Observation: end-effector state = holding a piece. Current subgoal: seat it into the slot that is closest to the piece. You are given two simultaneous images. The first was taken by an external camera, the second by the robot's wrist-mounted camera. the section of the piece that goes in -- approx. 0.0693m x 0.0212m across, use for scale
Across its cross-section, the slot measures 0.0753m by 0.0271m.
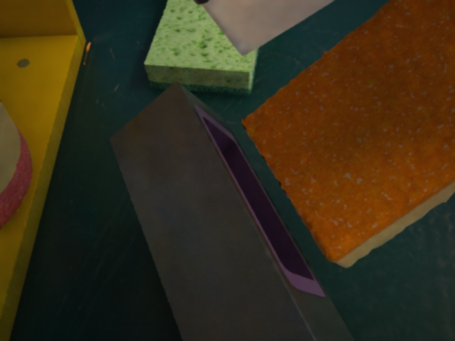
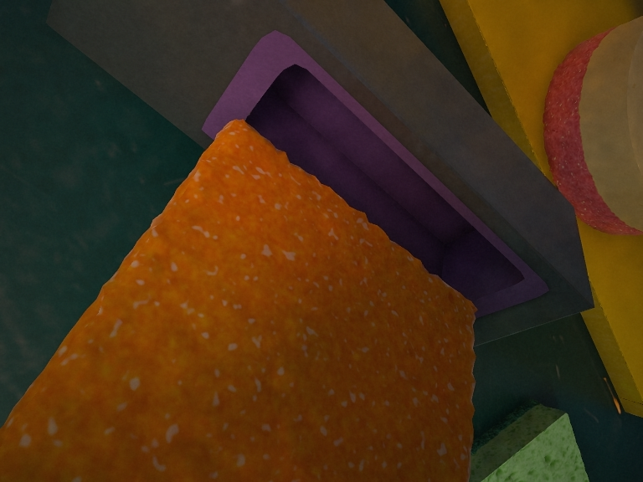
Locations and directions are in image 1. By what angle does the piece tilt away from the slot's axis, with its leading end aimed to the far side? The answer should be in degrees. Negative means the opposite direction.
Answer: -1
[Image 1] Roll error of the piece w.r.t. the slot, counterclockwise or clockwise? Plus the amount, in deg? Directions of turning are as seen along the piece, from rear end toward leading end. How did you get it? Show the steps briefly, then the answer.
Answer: Across its leading end, its midline runs from (249, 131) to (335, 267)
Matched to the slot, that would run from (251, 132) to (334, 266)
So it's rolled about 2° counterclockwise
Answer: counterclockwise, 2°
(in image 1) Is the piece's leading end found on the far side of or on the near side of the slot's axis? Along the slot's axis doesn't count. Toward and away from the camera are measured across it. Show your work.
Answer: Image 1: leading end at (288, 192), slot at (255, 194)
Image 2: leading end at (341, 238), slot at (381, 211)
Let g be the gap along the axis, d the offset away from image 1's camera, and s the offset downward in image 1
s ≈ 7.2 mm
In image 1 it looks 10.5 mm out along the axis: 0.97 g + 0.22 d = 10.5
In image 2 it looks 8.0 mm out along the axis: 0.66 g + 0.75 d - 0.06 s = 8.0
Solving: g = 10.3 mm, d = 2.1 mm
Answer: far side
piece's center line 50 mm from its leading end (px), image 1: (399, 110)
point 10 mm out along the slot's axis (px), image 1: (275, 178)
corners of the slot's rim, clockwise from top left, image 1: (200, 114), (234, 140), (316, 282), (284, 269)
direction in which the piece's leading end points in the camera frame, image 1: [-0.77, 0.60, 0.23]
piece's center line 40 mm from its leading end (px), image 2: (287, 404)
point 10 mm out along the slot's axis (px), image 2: (374, 240)
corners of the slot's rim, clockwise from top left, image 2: (294, 57), (529, 278), (440, 314), (225, 139)
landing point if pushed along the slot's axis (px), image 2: (350, 209)
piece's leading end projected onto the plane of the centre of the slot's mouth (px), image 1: (267, 208)
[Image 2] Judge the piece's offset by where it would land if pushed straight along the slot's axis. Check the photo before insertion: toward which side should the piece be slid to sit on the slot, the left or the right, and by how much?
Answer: The right, 7.3 mm
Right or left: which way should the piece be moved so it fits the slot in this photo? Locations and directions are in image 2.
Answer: right
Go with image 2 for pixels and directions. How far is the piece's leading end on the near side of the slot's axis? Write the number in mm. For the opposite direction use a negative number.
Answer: -2.0
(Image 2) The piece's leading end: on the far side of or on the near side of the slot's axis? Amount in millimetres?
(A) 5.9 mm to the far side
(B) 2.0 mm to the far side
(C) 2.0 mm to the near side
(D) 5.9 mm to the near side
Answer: B
